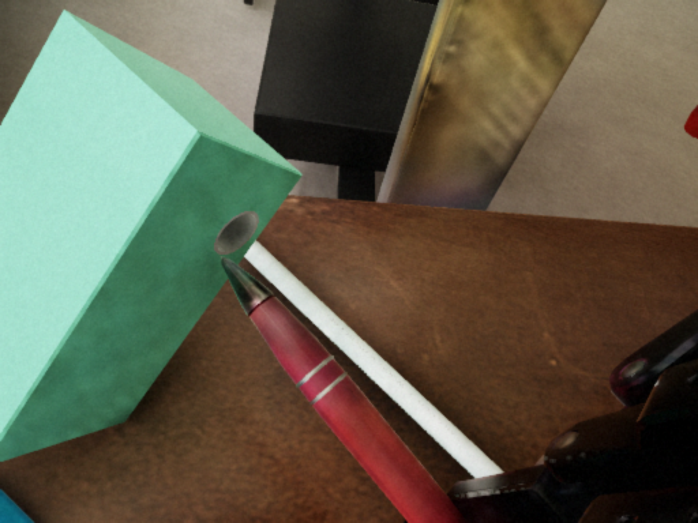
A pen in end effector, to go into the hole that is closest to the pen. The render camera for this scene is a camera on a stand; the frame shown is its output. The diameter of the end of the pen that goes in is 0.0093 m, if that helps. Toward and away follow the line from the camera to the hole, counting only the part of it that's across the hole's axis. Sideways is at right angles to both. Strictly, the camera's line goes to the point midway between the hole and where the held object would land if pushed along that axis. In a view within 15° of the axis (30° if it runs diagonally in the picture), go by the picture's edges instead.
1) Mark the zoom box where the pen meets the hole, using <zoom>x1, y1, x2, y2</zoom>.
<zoom>150, 220, 350, 420</zoom>
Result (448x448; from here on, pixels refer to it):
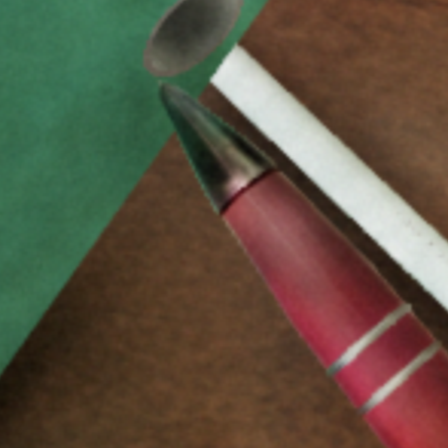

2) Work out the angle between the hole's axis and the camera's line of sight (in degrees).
61°

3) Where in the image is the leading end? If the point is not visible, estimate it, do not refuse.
(157, 79)

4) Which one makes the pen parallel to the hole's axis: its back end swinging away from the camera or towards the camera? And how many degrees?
towards, 11°

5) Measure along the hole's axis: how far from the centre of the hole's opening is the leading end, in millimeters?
0.1 mm

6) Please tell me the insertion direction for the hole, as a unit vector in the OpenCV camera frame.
[-0.70, -0.64, 0.31]

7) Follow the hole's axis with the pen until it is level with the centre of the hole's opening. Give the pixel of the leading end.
(157, 78)

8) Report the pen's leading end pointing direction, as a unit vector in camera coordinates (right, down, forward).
[-0.65, -0.75, 0.15]

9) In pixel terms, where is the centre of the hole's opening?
(194, 28)

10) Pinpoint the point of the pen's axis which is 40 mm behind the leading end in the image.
(385, 360)

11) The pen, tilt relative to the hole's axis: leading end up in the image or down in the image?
up
